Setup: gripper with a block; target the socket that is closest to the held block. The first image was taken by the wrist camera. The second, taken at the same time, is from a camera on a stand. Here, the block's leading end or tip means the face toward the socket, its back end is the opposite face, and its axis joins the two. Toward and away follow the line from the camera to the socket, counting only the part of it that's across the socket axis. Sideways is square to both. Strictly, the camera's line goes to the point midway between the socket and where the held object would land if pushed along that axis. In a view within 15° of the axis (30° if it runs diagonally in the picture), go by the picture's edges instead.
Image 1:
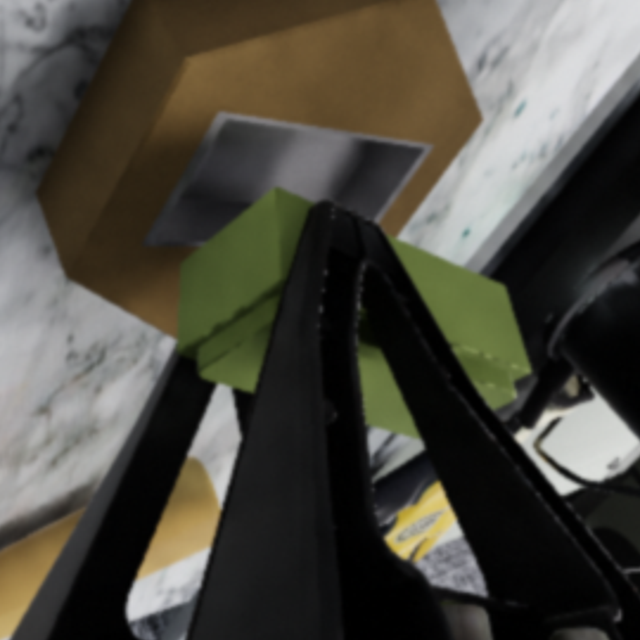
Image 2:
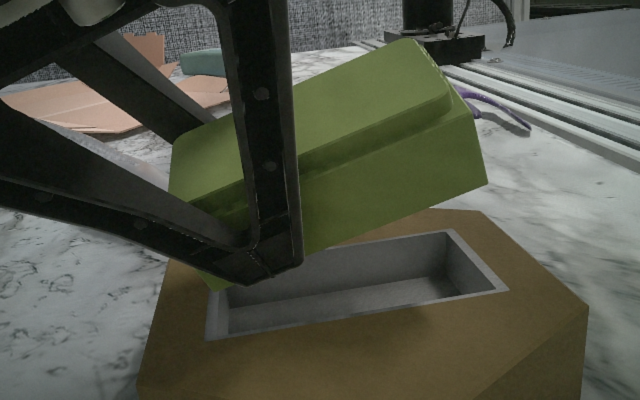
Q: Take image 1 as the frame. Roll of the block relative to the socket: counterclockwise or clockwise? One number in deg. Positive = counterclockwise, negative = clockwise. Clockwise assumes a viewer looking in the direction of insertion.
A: -4

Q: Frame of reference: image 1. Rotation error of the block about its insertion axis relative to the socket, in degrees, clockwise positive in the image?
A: +4

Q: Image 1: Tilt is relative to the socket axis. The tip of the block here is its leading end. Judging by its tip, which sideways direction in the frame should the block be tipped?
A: Left
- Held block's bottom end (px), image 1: (347, 274)
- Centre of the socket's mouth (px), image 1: (301, 190)
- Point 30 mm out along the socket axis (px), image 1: (375, 292)
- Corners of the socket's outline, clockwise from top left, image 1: (226, 118), (425, 148), (356, 244), (154, 241)
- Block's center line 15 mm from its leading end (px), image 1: (357, 344)
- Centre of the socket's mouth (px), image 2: (346, 276)
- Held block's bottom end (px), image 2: (334, 194)
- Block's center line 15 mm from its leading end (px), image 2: (310, 147)
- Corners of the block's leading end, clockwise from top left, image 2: (213, 202), (439, 108), (489, 184), (213, 294)
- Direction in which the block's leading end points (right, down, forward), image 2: [0.36, 0.69, 0.63]
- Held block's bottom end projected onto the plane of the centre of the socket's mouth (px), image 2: (342, 281)
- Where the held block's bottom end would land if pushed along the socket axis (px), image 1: (292, 196)

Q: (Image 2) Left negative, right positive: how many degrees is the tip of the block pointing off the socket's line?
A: 16°

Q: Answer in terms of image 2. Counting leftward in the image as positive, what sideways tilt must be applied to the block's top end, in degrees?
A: -16°
